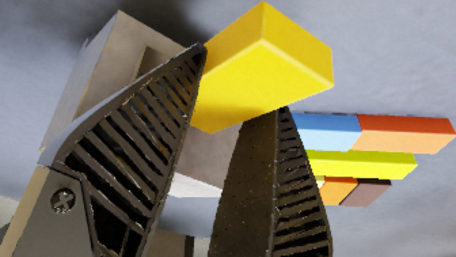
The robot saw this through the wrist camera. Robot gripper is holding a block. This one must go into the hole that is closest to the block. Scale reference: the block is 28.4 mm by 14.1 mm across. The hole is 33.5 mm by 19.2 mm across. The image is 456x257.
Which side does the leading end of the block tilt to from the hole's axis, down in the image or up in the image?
down
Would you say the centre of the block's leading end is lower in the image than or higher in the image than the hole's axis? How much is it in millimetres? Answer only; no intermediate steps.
12 mm lower
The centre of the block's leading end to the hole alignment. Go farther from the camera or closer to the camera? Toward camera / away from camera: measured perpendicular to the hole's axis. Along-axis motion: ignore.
farther
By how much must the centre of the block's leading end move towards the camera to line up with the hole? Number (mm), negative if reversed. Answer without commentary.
-9
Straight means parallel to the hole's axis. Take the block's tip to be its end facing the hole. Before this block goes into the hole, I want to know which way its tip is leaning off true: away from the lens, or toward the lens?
Toward the lens
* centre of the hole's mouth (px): [172, 79]
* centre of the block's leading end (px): [185, 106]
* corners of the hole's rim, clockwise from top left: [146, 45], [205, 77], [197, 113], [133, 82]
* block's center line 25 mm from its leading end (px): [224, 85]
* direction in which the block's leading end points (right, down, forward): [-0.56, 0.38, 0.74]
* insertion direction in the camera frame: [-0.57, 0.31, 0.76]
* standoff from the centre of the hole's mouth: 13 mm
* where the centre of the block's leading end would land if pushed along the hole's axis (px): [169, 112]
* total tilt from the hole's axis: 4°
